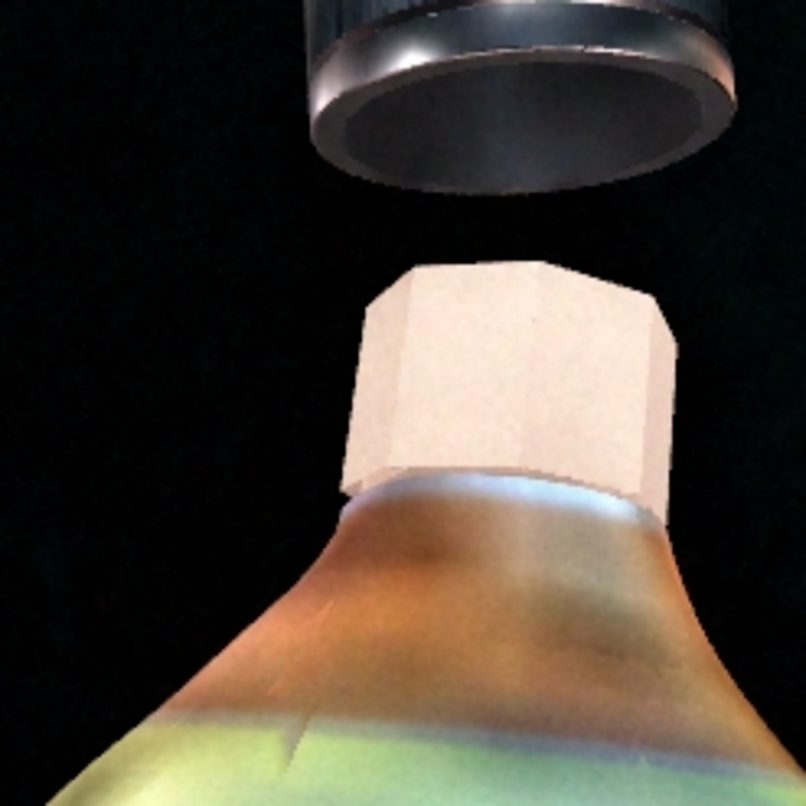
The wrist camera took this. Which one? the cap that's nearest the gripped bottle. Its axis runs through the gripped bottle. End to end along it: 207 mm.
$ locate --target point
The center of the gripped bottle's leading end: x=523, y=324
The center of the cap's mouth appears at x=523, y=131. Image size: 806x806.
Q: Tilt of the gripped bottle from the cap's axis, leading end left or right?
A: Right
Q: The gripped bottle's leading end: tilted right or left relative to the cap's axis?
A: Right
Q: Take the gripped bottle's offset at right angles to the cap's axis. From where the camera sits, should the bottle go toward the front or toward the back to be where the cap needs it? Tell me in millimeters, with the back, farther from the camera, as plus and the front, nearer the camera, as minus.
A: -10.8 mm
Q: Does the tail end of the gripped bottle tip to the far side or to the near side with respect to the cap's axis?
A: Near side
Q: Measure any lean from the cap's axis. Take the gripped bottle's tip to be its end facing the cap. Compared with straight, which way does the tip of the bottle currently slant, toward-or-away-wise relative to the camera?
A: Away from the camera
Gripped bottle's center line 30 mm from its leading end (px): x=484, y=702
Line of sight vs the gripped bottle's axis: 69°
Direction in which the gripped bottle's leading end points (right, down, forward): [0.10, -0.95, 0.30]
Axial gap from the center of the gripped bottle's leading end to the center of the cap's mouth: 12.4 mm
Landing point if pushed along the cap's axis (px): x=513, y=175
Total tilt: 15°
